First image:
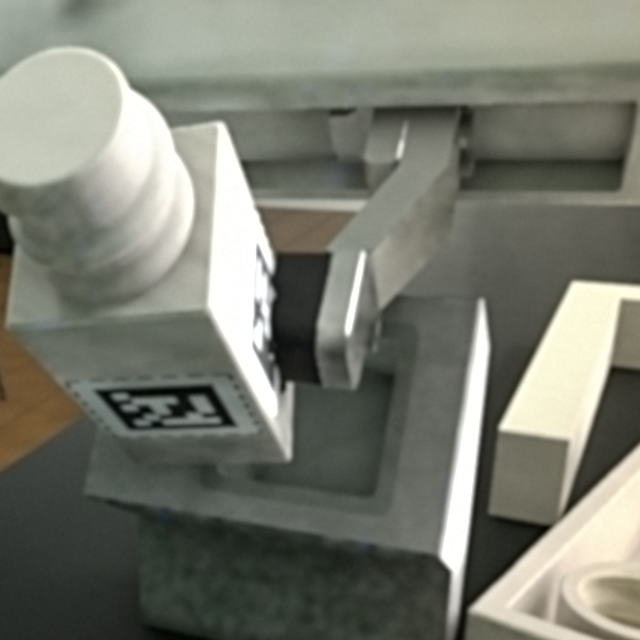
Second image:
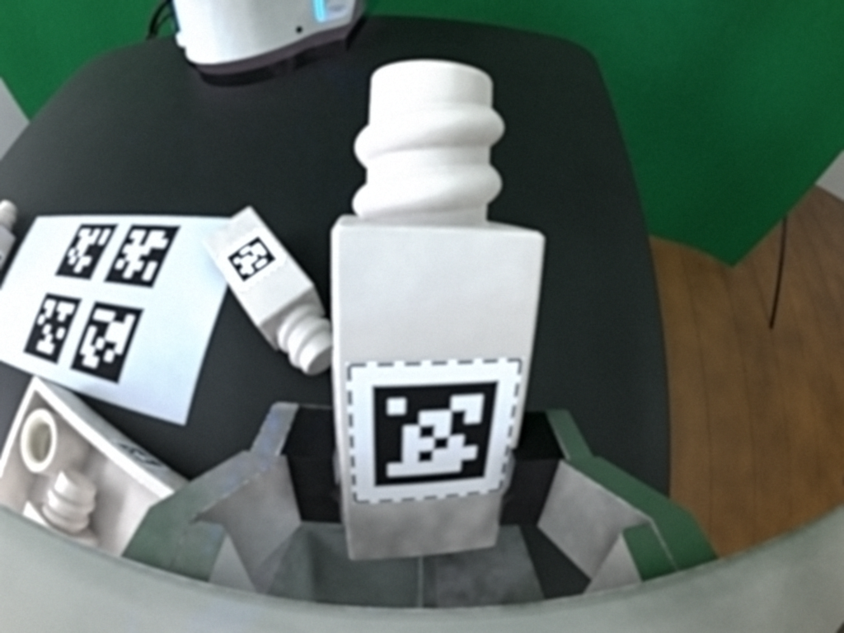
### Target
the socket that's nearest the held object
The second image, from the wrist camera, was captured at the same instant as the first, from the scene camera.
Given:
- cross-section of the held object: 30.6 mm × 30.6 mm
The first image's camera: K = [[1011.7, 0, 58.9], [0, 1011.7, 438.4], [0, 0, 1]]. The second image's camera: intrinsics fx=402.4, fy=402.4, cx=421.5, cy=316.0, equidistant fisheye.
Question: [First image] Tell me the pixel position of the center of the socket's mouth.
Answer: (306, 408)
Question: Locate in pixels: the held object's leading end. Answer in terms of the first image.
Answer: (214, 391)
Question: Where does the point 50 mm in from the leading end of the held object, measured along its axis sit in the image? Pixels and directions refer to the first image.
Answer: (139, 267)
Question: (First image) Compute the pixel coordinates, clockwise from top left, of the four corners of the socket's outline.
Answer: (243, 325), (401, 339), (374, 499), (215, 474)
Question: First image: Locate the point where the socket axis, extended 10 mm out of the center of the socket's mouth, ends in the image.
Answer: (296, 398)
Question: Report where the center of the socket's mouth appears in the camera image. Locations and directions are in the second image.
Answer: (355, 574)
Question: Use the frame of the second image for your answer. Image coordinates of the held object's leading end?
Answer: (413, 508)
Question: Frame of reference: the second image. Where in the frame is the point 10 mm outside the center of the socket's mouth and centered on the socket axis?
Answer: (354, 546)
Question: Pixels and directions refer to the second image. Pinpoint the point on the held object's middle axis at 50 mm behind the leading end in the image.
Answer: (422, 292)
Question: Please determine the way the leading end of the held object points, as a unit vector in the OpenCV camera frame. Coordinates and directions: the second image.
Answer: [-0.04, 0.96, 0.28]
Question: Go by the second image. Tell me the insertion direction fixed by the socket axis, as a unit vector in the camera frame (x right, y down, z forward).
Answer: [-0.06, 0.99, 0.13]
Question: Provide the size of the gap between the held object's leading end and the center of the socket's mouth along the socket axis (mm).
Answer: 21 mm
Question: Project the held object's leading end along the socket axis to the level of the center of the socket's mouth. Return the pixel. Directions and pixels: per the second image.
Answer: (409, 571)
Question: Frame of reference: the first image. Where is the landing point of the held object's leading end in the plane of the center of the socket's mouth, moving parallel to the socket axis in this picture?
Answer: (241, 413)
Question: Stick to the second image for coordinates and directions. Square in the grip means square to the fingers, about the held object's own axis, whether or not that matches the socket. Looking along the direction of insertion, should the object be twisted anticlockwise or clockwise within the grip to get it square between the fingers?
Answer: clockwise
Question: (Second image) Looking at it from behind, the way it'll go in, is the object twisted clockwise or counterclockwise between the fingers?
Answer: counterclockwise
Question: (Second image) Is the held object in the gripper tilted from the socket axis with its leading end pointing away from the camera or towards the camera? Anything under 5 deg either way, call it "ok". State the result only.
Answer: away
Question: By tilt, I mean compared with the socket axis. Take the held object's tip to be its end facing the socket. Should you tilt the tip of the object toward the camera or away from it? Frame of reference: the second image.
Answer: toward
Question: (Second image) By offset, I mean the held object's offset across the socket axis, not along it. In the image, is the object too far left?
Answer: No
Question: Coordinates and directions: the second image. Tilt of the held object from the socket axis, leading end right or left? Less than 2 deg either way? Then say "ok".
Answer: ok
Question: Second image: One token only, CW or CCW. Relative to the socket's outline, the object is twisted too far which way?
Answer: CCW
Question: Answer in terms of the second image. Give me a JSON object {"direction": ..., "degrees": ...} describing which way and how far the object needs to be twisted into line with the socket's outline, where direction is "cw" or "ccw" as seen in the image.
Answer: {"direction": "cw", "degrees": 10}
